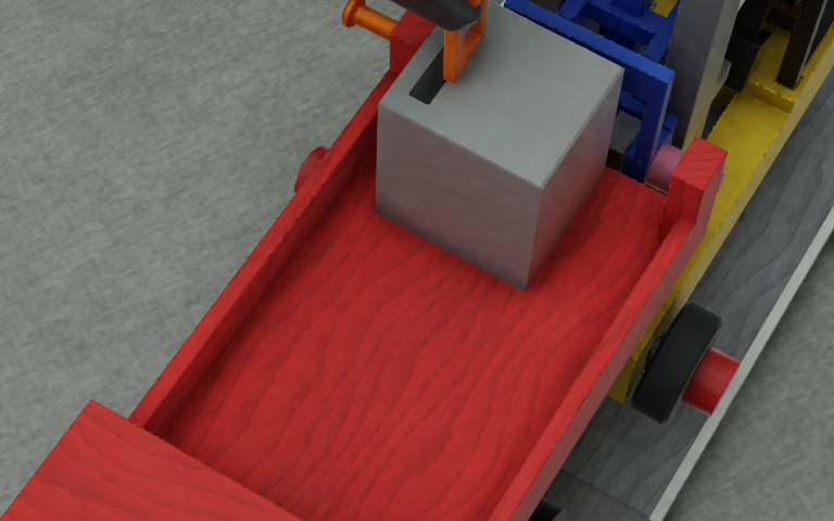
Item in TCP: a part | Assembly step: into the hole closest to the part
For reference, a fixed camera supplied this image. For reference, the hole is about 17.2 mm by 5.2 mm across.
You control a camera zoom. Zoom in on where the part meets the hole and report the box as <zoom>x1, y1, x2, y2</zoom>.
<zoom>380, 0, 560, 180</zoom>
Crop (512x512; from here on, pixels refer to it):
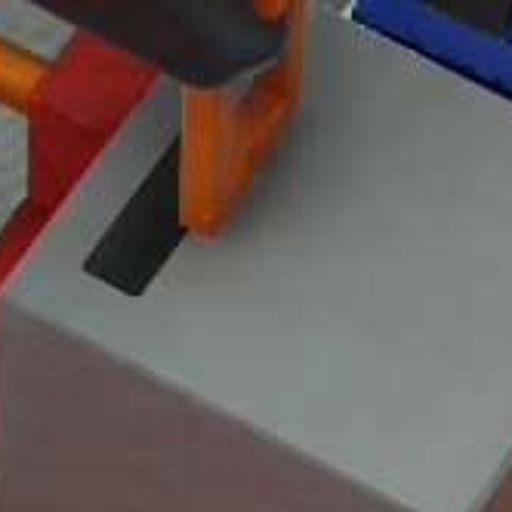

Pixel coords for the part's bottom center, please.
(239, 161)

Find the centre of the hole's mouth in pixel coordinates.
(167, 203)

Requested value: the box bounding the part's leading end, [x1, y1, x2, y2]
[176, 82, 300, 241]

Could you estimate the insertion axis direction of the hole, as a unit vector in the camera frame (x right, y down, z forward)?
[-0.03, 0.49, 0.87]

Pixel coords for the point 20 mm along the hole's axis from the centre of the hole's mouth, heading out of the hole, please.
(178, 47)

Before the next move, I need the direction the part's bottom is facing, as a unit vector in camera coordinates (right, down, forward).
[-0.01, 0.51, 0.86]

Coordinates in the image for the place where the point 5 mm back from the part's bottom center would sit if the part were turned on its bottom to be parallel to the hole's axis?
(242, 122)

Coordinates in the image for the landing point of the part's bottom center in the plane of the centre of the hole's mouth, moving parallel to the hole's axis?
(238, 168)

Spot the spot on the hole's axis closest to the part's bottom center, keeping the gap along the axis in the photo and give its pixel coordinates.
(167, 197)

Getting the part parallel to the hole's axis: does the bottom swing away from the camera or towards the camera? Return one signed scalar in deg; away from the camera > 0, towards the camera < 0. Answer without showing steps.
1

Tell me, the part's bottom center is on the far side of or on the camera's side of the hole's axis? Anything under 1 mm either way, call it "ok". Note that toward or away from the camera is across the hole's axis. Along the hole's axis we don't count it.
Far side

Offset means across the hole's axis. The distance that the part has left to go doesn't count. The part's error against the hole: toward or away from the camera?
Away

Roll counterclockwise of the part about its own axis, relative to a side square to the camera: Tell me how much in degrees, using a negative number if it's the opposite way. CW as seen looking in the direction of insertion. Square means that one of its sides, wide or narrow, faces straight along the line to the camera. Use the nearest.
-24

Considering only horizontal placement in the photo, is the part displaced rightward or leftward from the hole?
It's displaced rightward.

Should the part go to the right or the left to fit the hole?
It should go to the left.

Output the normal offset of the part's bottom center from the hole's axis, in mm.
6.4 mm
